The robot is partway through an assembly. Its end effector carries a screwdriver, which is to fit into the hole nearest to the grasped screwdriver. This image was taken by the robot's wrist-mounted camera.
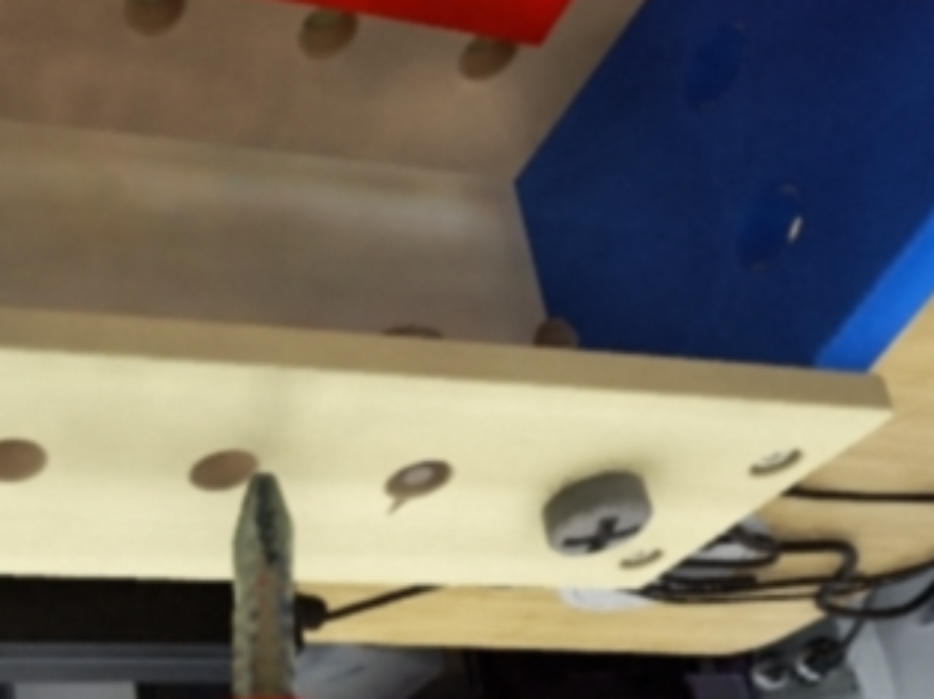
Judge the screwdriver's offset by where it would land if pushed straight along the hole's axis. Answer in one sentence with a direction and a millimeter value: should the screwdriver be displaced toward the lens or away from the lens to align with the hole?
It should be displaced 1.7 mm away from the lens.
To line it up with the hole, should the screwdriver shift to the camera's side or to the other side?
the other side
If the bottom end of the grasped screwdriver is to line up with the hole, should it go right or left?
left
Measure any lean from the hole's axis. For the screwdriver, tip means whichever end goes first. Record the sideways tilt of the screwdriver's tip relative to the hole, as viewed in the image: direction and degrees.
Right, 7°
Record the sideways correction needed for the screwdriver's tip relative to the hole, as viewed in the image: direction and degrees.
Left, 7°
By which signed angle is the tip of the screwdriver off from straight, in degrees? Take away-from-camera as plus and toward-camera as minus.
+9°
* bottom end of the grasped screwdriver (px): (262,478)
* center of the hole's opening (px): (224,471)
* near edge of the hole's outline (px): (220,453)
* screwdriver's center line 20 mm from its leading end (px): (263,570)
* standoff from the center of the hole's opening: 4.1 mm
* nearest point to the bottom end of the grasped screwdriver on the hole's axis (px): (226,491)
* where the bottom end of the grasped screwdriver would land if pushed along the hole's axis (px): (259,458)
